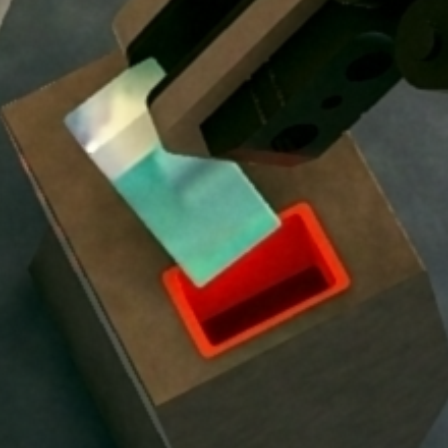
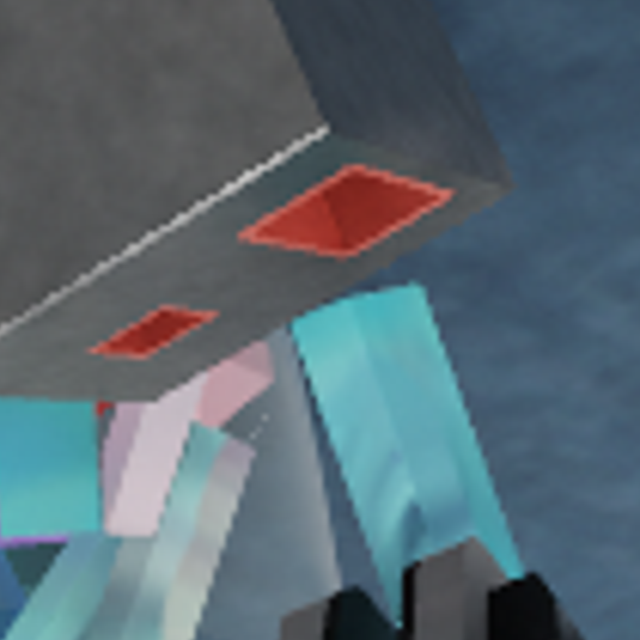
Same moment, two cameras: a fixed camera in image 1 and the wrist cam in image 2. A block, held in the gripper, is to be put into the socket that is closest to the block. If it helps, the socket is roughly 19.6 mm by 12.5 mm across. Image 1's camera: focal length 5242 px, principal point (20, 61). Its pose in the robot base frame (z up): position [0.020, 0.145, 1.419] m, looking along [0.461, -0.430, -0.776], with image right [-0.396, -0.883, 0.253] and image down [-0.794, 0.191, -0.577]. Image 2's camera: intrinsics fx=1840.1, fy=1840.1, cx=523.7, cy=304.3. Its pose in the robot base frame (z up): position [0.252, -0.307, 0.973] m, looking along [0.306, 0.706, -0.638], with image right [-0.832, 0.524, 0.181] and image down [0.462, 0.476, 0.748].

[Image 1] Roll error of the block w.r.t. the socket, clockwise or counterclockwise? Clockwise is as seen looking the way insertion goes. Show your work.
Across its leading end, its midline runs from (186, 271) to (269, 207)
Matched to the socket, that would run from (183, 266) to (272, 212)
So it's rolled about 8° counterclockwise
=> Counterclockwise

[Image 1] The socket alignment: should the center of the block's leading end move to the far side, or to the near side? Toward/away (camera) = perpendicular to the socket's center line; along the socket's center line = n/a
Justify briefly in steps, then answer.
Image 1: leading end at (227, 239), socket at (255, 279)
Image 2: leading end at (355, 300), socket at (350, 214)
Let g be the gap along the axis, d the offset away from image 1's camera, and s the offset to the right in image 1
s ≈ -1.6 mm
In image 1 it looks 6.5 mm out along the axis: 0.41 g + 0.91 d = 6.5
In image 2 it looks 8.2 mm out along the axis: 0.95 g + 0.09 d - 0.3 s = 8.2
Solving: g = 7.8 mm, d = 3.6 mm
=> Near side

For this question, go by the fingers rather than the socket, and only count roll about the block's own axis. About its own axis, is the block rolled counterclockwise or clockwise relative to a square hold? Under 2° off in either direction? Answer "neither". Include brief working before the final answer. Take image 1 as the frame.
Across its leading end, its midline runs from (186, 271) to (269, 207)
Square in the fingers, that would run from (181, 262) to (274, 216)
So it's rolled about 14° counterclockwise
=> Counterclockwise

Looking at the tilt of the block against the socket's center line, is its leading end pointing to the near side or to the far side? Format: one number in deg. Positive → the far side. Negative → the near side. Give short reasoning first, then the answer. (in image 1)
Leading end at (227, 239)
30 mm back along its center line: (150, 143)
If it were straight, that would be at (193, 151)
The difference has a component of 24.6 px to the far side
At about 6.77 px/mm, that's 24.6 / 6.77 = 3.6 mm
Its rear end leans asin(3.6 / 30) = 7° that way, so its leading end points to the near side
=> -7
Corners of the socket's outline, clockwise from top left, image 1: (173, 275), (298, 211), (338, 283), (211, 348)
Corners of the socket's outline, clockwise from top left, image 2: (250, 234), (353, 171), (443, 196), (348, 252)
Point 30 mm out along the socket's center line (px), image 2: (468, 485)
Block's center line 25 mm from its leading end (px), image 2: (439, 535)
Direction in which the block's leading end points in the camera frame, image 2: [-0.34, -0.94, 0.05]
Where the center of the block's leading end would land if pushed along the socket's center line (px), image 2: (326, 233)
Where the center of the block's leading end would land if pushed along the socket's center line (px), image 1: (236, 261)

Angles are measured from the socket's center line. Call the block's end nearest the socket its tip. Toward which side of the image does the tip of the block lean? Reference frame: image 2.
Right

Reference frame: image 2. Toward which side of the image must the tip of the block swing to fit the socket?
Left
